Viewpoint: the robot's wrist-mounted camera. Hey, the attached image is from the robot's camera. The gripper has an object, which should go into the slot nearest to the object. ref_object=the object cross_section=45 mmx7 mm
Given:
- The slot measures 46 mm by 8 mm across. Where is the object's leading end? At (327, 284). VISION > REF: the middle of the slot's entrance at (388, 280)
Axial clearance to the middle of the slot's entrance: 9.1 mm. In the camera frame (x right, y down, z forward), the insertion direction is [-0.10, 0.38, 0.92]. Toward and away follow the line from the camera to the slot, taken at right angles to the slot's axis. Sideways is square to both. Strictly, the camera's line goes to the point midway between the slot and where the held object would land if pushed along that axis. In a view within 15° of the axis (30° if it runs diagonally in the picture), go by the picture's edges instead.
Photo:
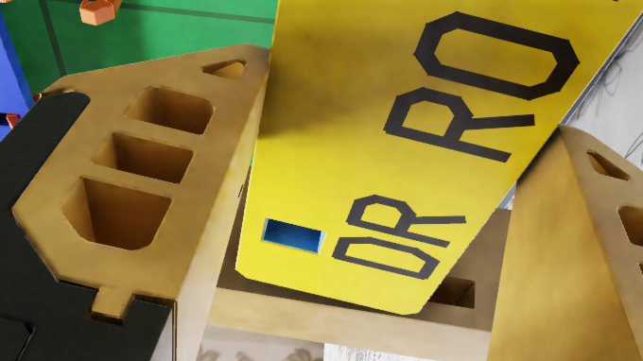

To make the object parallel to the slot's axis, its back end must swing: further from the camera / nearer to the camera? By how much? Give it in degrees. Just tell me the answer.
Nearer, 5.0°

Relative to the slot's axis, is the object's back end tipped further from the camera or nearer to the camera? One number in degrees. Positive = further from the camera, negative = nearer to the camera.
5.0

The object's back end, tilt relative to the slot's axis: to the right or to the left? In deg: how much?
Right, 0.7°

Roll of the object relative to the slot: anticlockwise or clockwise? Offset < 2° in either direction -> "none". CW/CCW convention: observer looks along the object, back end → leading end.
Clockwise

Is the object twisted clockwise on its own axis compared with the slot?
Yes

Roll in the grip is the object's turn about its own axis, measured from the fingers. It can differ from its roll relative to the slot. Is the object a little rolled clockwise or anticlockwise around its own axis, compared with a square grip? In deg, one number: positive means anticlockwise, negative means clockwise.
-0.1

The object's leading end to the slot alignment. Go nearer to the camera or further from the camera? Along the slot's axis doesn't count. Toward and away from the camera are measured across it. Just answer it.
Further

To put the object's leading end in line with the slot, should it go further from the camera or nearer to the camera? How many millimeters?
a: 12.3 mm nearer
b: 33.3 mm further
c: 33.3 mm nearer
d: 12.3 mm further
d
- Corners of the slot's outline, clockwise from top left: (303, 252), (475, 280), (474, 309), (299, 280)
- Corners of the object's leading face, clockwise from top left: (246, 252), (412, 291), (409, 316), (240, 277)
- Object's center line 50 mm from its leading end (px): (378, 165)
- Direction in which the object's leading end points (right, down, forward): [-0.15, 0.45, 0.88]
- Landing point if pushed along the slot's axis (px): (322, 297)
